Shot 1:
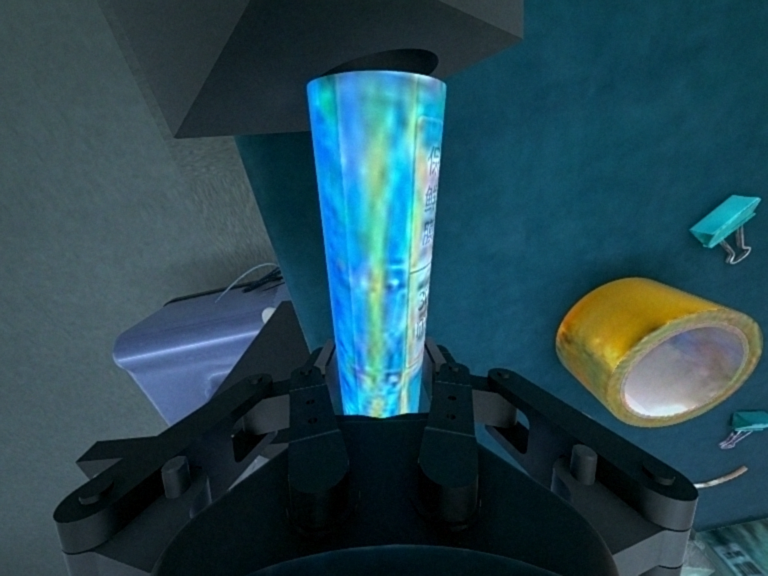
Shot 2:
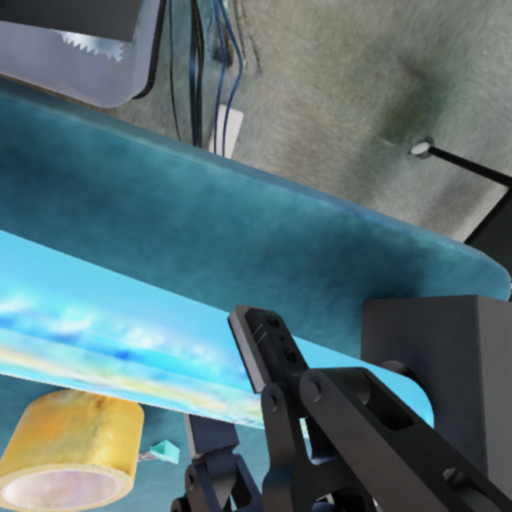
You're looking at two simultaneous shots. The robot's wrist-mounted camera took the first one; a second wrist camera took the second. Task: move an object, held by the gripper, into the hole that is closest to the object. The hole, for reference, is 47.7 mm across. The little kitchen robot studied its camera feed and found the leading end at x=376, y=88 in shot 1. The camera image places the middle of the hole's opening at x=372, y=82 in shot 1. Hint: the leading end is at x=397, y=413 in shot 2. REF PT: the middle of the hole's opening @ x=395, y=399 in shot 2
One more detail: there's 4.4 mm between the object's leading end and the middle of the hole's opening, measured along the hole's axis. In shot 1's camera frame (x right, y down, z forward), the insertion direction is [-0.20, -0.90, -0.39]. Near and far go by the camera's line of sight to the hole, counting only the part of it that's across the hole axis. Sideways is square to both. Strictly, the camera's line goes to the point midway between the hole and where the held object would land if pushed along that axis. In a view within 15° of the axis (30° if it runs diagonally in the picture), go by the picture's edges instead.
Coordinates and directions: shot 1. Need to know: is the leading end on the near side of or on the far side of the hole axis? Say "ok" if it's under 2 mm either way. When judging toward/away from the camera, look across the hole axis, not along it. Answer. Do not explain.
near side
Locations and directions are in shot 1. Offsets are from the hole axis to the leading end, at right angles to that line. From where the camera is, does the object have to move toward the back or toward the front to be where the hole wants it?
back
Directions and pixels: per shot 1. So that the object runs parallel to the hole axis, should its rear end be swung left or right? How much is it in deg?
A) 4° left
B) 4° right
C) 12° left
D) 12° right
D
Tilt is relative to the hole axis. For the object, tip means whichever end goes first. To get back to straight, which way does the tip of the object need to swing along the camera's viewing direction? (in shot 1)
Away from the camera
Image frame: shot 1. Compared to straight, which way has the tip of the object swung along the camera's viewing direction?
Toward the camera
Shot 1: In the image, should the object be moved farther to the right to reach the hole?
No
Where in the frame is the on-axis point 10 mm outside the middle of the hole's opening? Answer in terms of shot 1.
x=378, y=113
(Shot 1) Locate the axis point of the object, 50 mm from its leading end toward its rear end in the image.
x=378, y=233
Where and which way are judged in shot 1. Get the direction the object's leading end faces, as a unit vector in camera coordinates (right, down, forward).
[0.00, -0.89, -0.46]
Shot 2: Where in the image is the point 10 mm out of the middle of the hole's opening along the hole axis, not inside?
x=383, y=398
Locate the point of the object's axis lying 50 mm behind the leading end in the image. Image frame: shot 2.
x=338, y=396
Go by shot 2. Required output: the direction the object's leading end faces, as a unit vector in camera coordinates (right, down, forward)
[0.85, 0.39, 0.36]
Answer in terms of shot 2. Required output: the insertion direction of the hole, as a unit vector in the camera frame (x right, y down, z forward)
[0.93, 0.20, 0.32]
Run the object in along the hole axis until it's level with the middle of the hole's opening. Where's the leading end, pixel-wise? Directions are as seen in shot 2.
x=402, y=413
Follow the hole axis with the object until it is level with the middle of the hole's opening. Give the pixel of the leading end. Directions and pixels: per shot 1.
x=374, y=72
